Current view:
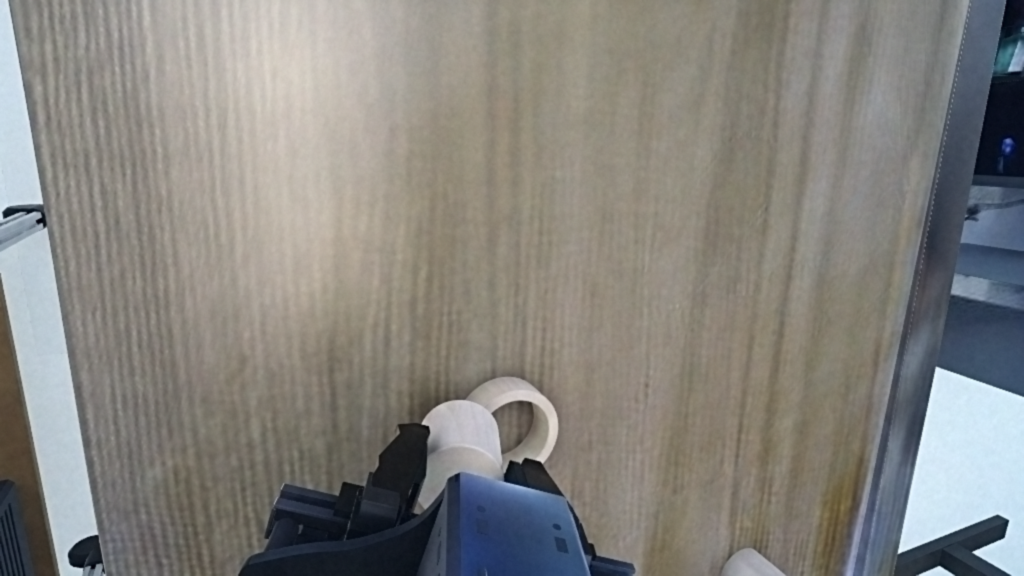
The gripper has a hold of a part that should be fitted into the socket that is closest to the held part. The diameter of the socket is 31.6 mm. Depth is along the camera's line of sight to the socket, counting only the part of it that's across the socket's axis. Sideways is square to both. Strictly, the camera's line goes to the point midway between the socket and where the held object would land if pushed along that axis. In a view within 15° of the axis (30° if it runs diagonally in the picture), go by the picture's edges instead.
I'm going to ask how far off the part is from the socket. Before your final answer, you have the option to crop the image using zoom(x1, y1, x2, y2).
zoom(220, 256, 540, 576)
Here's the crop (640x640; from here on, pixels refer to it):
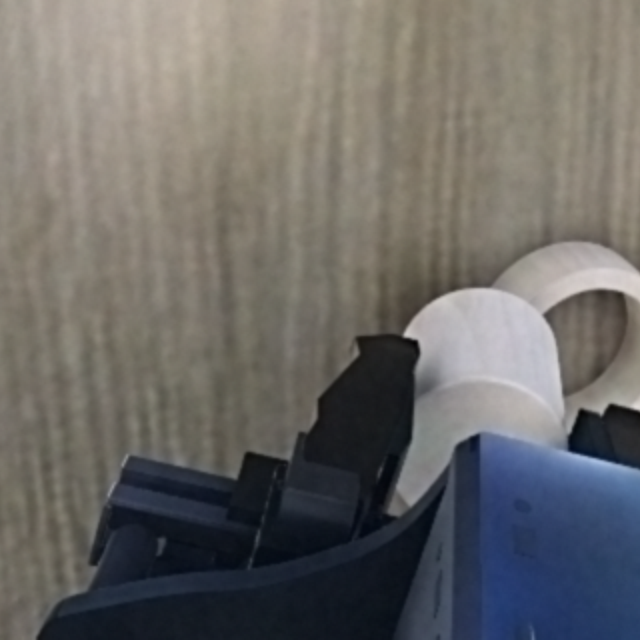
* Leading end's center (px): (478, 358)
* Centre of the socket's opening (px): (588, 363)
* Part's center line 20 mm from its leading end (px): (478, 421)
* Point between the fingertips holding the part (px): (479, 422)
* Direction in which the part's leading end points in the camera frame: [-0.09, -0.29, 0.95]
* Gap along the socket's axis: 10 mm
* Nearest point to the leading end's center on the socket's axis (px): (609, 387)
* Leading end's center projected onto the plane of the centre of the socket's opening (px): (461, 334)
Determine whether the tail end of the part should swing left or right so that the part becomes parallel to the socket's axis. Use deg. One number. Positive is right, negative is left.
17
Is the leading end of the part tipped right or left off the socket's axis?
Right
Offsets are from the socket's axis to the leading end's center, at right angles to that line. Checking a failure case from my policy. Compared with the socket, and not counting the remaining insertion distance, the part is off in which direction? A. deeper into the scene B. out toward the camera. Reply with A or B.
B
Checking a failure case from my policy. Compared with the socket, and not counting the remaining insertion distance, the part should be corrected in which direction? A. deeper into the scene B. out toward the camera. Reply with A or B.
A
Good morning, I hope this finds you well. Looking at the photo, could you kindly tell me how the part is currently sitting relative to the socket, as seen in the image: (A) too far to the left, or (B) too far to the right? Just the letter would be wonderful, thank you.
A
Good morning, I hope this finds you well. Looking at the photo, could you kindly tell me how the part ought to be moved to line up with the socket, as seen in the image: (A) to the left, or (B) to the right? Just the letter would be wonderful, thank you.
B
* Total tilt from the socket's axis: 19 degrees
